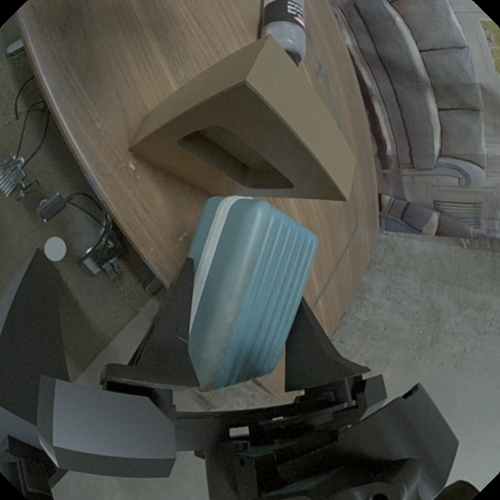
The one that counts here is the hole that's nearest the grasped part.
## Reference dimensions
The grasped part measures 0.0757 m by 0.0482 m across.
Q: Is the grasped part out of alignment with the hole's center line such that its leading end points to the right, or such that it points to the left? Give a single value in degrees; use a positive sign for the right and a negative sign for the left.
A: +1
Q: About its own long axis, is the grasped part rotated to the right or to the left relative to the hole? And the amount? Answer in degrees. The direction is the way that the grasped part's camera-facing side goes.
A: right, 1°
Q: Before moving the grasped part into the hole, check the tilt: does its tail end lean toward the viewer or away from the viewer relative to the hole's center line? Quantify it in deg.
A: away, 3°
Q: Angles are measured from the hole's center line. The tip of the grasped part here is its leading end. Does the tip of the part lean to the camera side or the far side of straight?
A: It leans to the camera side, by 3°.
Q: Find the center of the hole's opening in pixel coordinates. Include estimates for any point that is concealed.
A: x=237, y=163
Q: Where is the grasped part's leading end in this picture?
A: x=270, y=213
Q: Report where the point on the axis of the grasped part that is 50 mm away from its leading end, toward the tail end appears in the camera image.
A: x=245, y=287
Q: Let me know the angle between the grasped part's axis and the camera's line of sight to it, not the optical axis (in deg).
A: 78°
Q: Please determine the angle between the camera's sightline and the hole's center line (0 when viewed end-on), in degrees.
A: 67°
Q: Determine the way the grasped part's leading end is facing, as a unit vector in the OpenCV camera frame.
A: [0.31, -0.95, 0.03]
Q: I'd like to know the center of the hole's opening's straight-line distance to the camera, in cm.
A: 15.5 cm
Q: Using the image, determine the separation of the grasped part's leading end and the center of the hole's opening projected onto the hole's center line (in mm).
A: 25 mm
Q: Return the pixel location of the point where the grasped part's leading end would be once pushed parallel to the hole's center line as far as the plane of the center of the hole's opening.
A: x=280, y=179
